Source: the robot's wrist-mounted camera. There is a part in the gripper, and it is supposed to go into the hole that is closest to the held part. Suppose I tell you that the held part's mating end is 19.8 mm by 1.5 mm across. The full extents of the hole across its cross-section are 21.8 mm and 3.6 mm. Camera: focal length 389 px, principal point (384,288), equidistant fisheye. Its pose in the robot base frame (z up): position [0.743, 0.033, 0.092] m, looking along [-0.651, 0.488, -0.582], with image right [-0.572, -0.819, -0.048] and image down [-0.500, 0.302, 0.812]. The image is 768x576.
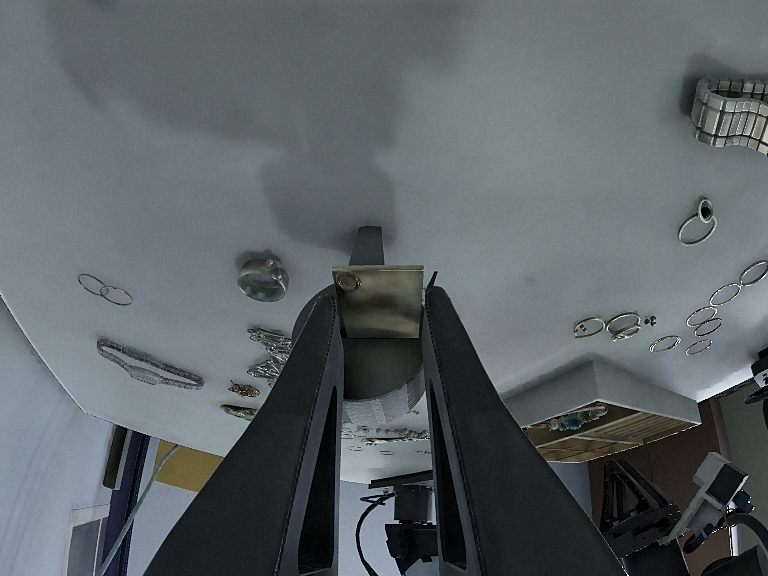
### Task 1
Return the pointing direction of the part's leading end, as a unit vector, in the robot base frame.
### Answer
[-0.87, 0.50, -0.01]
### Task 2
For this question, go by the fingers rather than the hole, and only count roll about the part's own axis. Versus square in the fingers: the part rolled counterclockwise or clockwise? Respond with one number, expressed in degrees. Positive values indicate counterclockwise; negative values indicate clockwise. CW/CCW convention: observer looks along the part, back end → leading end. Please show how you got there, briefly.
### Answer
Across its leading end, its midline runs from (348,337) to (418,336)
Square in the fingers, that would run from (348,338) to (418,335)
So it's rolled about 2° clockwise
Answer: -2
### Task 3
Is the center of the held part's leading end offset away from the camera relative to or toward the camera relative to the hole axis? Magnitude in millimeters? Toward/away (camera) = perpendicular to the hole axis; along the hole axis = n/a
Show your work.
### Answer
Leading end at (383,336), hole at (359,332)
Gap along the axis ≈ 1.1 mm
Pushed straight in, it lands at (383,338)
Its miss has a component of 10.9 px toward the camera
Scale that way ≈ 3.23 px/mm
Offset = 10.9 / 3.23 = 3.4 mm
Answer: 3.4 mm toward
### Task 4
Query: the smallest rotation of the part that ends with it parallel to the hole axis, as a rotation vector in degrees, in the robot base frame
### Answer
[0, 1, 0]
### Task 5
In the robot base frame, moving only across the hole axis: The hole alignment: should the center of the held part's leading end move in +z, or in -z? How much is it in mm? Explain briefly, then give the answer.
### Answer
Move right ≈ -5.8 mm, along [-0.49, -0.84, -0.26]
Move away from the camera ≈ 3.4 mm, along [0.13, 0.22, -0.97]
z: -5.8 × -0.26 + 3.4 × -0.97 = -1.8 mm
Answer: 1.8 mm -z
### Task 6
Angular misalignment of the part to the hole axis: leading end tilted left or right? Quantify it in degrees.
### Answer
0°
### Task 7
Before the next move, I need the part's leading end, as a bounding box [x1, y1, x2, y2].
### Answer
[348, 333, 418, 339]
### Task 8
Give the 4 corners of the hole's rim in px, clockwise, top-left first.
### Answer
(321,326), (400,327), (400,338), (320,338)
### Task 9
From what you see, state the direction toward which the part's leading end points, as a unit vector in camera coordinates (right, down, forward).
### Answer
[0.09, 0.57, 0.81]
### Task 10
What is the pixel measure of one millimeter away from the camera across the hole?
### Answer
3.2
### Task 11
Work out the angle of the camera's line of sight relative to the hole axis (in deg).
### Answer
30
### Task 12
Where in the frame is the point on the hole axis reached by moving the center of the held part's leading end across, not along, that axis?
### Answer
(359,330)
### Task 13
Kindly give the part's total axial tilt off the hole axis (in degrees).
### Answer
1
